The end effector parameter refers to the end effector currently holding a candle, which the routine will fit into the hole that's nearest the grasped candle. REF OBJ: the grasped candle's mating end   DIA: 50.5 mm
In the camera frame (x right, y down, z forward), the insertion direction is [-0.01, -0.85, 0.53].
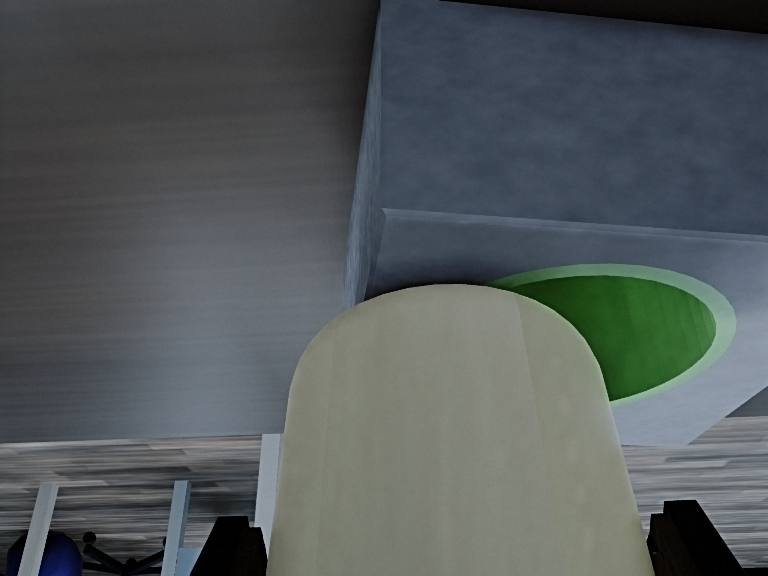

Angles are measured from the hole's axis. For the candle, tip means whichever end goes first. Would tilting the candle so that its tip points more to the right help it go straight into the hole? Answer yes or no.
yes
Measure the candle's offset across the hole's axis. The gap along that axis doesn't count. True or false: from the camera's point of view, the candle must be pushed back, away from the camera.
True
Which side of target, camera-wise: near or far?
Near.
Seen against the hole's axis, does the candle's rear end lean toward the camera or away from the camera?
toward
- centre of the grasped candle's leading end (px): (443, 385)
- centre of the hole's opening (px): (561, 354)
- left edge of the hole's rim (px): (418, 366)
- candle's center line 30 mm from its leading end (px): (454, 559)
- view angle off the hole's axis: 64 deg
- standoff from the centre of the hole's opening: 7.9 mm
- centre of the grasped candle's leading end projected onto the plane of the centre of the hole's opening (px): (441, 343)
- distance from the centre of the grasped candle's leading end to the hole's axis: 22.1 mm
